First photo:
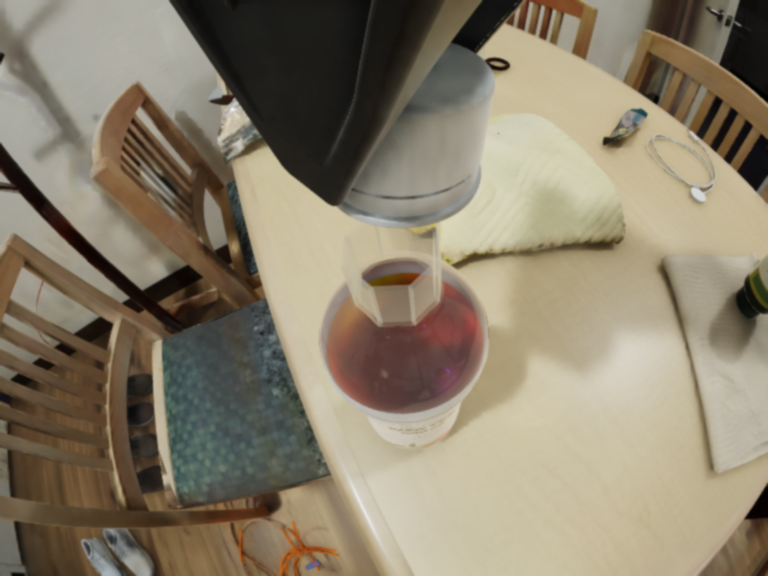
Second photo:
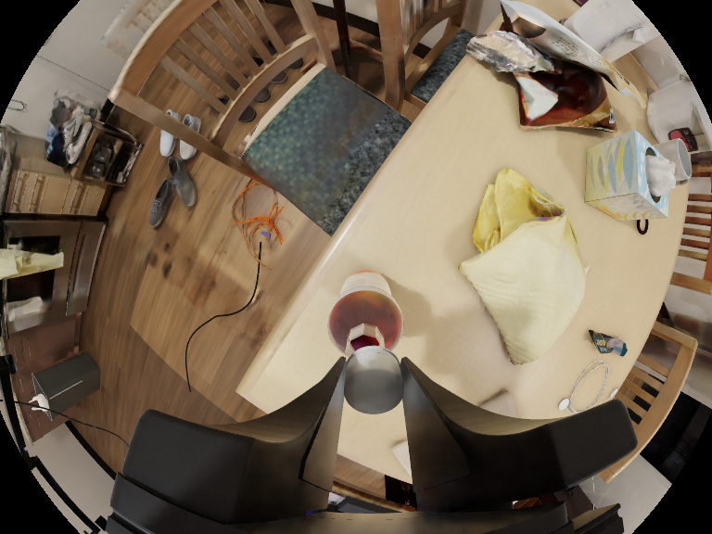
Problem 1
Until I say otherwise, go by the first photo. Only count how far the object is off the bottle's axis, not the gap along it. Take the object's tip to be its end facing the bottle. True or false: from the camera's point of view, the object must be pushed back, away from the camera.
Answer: False
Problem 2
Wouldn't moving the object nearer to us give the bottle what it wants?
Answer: Yes
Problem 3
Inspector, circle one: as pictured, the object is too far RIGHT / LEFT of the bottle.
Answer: Right
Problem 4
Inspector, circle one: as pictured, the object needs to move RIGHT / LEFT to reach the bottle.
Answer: Left
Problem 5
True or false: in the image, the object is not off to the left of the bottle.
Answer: True
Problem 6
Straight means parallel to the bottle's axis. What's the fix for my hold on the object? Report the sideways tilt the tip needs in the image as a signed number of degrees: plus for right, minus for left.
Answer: 3.6°
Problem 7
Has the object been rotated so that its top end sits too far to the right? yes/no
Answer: yes
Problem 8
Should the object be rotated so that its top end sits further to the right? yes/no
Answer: no
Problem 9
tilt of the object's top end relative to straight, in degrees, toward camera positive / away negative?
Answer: +2.0°
